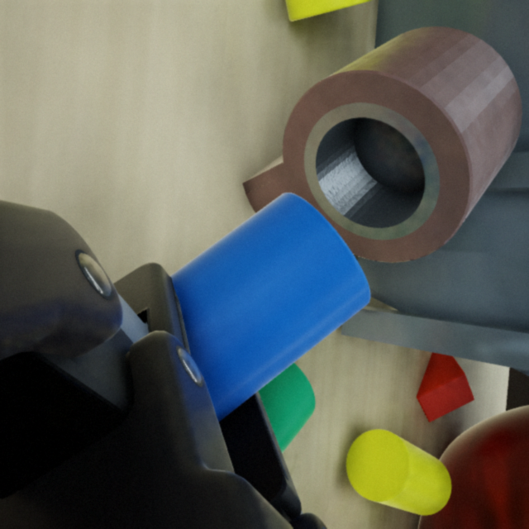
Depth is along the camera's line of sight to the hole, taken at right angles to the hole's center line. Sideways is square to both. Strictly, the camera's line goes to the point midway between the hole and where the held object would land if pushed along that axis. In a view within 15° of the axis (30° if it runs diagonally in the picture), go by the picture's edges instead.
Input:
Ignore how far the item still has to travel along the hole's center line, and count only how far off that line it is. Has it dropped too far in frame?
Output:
Yes
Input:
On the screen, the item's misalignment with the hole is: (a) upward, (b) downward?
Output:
(b) downward
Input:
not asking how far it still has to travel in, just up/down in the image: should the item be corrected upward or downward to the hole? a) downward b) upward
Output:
b
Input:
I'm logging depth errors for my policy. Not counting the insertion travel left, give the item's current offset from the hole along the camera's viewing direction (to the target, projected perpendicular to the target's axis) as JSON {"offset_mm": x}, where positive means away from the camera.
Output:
{"offset_mm": -5.4}
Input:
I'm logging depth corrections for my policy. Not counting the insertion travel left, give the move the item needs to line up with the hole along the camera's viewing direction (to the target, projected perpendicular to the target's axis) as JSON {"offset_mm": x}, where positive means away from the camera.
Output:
{"offset_mm": 5.4}
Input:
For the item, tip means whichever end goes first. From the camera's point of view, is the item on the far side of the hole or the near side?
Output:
The near side
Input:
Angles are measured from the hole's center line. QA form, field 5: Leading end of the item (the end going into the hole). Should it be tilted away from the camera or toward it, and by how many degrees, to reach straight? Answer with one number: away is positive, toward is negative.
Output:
31.9°
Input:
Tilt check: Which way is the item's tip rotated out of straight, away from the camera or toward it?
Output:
The tip is rotated 31.9° toward the camera.
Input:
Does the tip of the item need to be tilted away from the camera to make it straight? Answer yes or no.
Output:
yes
